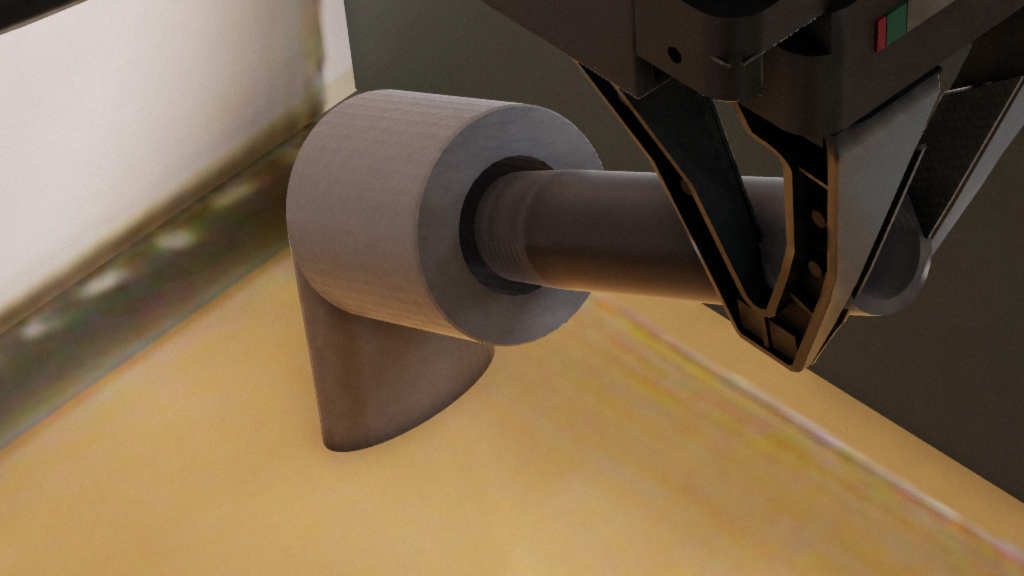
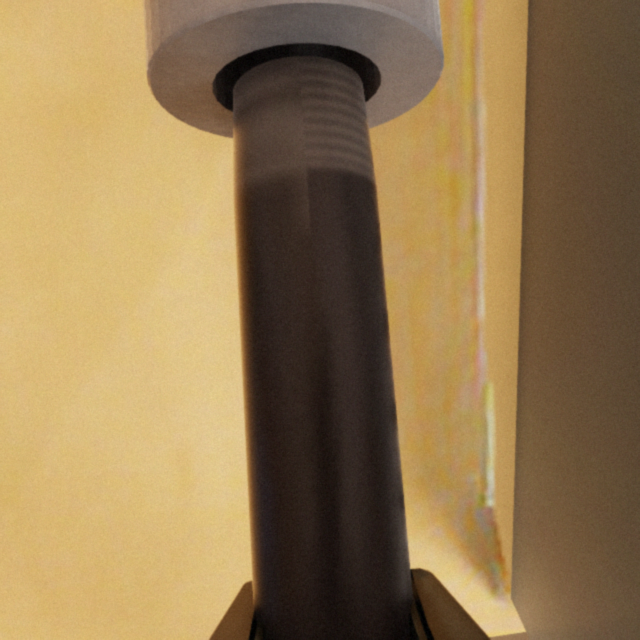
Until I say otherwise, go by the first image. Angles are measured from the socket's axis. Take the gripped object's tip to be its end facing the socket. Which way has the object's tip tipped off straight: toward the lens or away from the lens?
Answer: Away from the lens, by 2°.
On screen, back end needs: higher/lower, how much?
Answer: Lower, 3°
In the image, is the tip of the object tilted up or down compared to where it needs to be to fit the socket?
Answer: down
